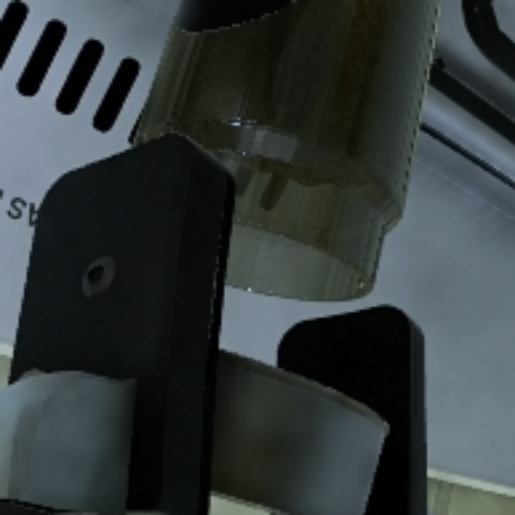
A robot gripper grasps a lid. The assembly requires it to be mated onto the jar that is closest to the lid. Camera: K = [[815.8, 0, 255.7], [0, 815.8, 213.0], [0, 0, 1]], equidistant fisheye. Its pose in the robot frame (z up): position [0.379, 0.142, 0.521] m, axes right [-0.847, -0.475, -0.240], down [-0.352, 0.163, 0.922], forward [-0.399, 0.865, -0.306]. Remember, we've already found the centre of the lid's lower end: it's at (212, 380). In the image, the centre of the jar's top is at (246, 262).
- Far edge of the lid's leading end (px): (206, 401)
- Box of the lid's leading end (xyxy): [40, 311, 390, 433]
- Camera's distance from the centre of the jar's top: 12.6 cm
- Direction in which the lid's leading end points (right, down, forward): [0.28, -0.89, 0.35]
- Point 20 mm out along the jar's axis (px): (213, 387)
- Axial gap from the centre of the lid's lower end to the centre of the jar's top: 21 mm
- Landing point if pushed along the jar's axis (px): (252, 224)

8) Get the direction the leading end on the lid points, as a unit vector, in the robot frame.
[-0.06, 0.02, -1.00]

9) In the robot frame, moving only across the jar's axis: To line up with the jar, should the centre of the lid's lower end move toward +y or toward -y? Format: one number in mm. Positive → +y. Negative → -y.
18

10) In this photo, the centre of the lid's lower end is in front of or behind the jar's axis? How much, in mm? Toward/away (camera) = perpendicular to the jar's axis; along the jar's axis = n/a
In front, 21 mm

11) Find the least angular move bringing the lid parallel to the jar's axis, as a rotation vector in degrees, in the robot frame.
[-1, -4, 0]

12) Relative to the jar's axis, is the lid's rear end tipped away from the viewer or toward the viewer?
Toward
